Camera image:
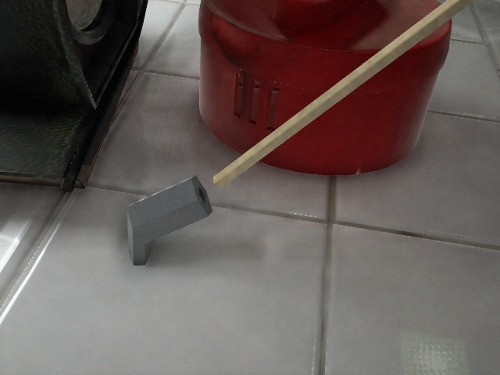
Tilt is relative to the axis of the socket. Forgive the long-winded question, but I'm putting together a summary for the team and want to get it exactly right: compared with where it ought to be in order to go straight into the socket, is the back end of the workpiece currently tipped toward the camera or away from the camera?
Toward
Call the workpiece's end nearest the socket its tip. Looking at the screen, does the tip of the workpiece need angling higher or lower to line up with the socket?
Higher
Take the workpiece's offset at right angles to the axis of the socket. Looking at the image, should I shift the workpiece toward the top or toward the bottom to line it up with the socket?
Shift it toward the bottom of the image.
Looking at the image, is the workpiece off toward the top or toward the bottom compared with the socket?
It's off toward the top of the image.
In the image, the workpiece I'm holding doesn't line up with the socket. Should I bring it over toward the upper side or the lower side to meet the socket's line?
lower
